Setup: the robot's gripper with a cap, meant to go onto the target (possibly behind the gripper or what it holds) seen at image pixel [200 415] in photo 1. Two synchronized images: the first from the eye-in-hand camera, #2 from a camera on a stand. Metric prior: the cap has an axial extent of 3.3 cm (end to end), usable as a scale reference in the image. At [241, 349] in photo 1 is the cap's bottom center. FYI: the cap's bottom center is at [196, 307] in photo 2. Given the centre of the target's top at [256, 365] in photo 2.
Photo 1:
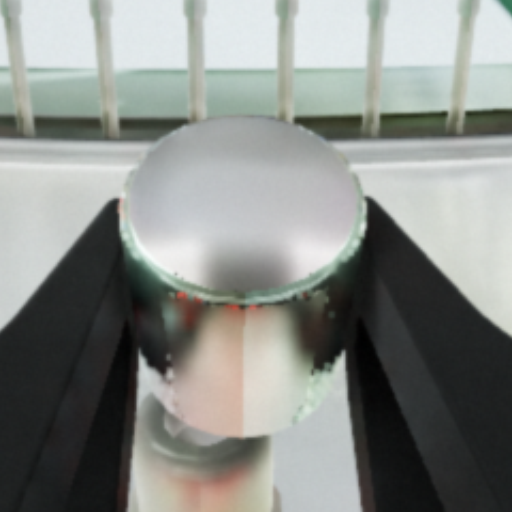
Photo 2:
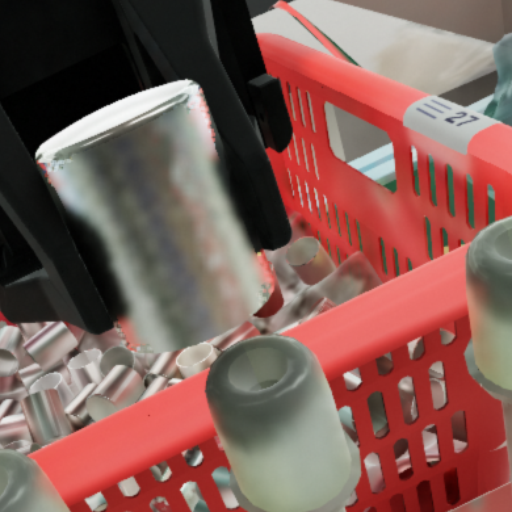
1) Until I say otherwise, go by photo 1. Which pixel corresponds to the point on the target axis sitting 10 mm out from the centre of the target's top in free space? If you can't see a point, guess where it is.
[198, 372]

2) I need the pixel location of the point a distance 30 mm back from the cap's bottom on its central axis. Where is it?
[242, 210]

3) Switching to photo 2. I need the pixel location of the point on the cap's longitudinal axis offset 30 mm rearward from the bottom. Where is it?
[118, 129]

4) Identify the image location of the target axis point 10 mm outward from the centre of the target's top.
[240, 320]

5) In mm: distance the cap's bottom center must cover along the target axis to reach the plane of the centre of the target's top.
15.5 mm

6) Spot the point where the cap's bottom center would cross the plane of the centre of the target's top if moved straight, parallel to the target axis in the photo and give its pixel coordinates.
[224, 378]

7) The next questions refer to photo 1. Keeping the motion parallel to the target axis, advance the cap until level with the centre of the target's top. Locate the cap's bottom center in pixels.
[240, 418]

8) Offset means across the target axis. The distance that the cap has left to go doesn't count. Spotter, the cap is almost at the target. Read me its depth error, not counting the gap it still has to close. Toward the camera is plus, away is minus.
+0.7 mm

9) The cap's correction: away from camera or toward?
Away from the camera.

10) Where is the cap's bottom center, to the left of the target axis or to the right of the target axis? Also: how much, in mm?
Right, 5.7 mm

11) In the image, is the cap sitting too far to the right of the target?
Yes

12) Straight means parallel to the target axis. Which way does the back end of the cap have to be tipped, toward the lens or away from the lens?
Away from the lens

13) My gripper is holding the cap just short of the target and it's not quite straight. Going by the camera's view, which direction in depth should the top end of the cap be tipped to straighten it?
Away from the camera

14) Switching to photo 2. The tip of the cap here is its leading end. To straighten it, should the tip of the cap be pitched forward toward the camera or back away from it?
The tip should be pitched back away from the camera.
